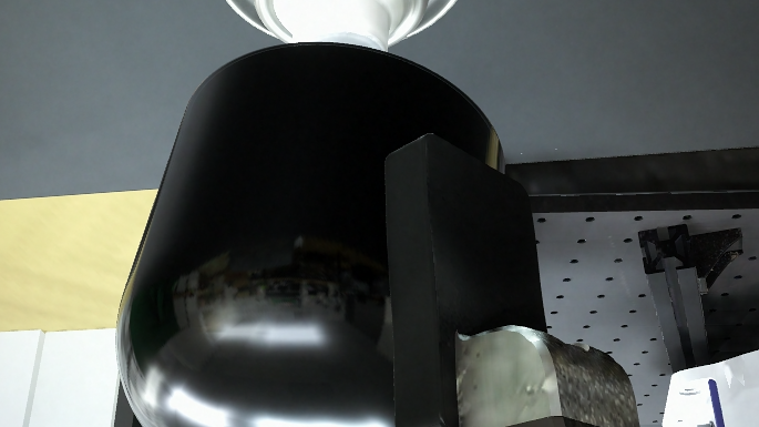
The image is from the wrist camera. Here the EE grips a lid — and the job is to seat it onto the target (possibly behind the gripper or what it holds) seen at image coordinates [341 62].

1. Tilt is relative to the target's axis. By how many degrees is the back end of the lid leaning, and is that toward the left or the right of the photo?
9°, toward the left.
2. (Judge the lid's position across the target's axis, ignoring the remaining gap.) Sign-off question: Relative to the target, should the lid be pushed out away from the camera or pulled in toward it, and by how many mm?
Out away from the camera, 1.6 mm
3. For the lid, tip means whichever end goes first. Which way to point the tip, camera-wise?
Toward the camera.
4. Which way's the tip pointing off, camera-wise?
Away from the camera.
